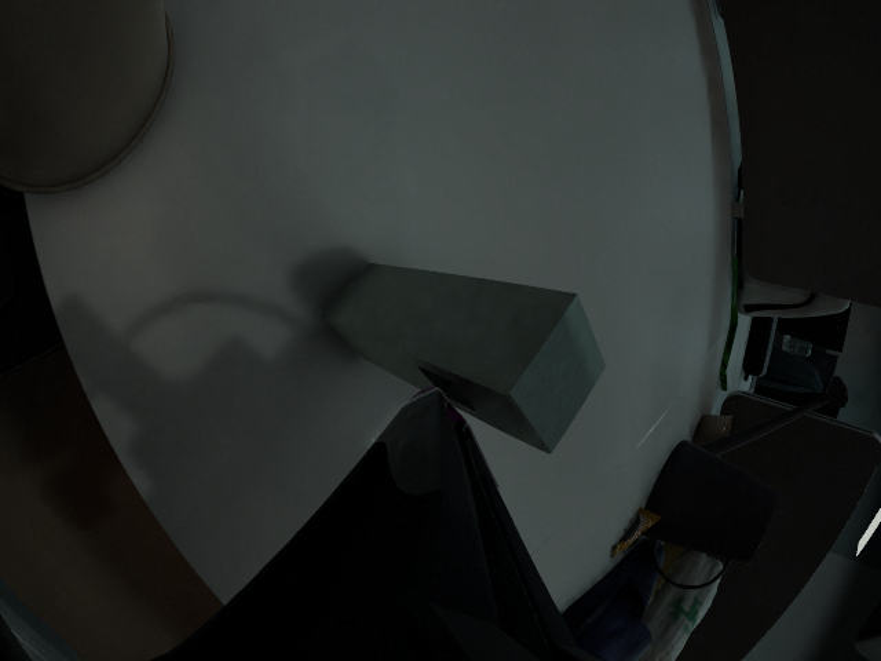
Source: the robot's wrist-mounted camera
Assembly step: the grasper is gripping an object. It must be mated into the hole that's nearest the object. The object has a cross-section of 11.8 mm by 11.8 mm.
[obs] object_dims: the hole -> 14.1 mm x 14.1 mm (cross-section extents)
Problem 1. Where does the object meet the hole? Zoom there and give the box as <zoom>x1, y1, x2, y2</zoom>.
<zoom>390, 310, 540, 460</zoom>
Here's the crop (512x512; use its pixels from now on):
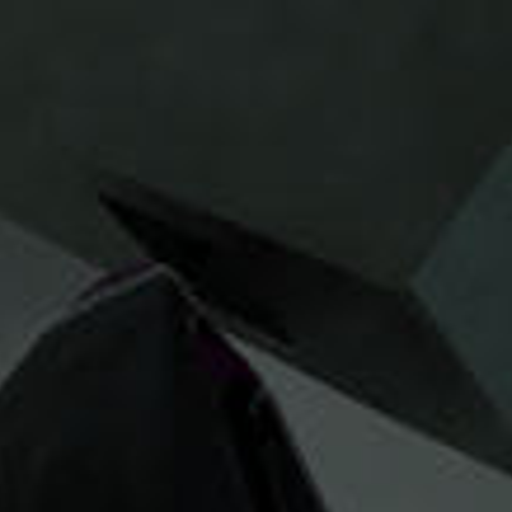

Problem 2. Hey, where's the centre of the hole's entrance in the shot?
(193, 268)

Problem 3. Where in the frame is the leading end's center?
(208, 319)

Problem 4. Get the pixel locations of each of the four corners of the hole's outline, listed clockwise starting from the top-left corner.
(87, 186), (208, 241), (301, 350), (182, 291)

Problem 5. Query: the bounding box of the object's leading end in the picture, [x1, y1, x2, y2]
[138, 243, 282, 399]

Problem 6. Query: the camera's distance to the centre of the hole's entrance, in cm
10.3 cm

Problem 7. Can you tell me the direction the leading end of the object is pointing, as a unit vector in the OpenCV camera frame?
[0.74, -0.67, 0.10]

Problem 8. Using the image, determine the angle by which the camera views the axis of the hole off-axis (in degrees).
78 deg

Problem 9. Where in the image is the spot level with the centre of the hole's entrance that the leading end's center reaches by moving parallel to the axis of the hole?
(227, 294)

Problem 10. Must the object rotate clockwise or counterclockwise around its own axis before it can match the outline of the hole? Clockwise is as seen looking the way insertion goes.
Clockwise

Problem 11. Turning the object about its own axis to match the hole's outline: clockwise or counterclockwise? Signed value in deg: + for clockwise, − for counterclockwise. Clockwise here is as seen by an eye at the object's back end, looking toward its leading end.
+20

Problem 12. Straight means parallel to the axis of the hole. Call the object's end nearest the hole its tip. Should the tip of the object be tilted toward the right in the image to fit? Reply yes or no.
no

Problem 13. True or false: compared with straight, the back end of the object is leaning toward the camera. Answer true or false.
false

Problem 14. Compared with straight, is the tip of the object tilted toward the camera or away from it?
The tip is tilted 11° toward the camera.

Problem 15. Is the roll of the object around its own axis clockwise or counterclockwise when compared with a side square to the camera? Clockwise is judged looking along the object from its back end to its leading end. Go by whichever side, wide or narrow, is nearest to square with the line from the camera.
Clockwise
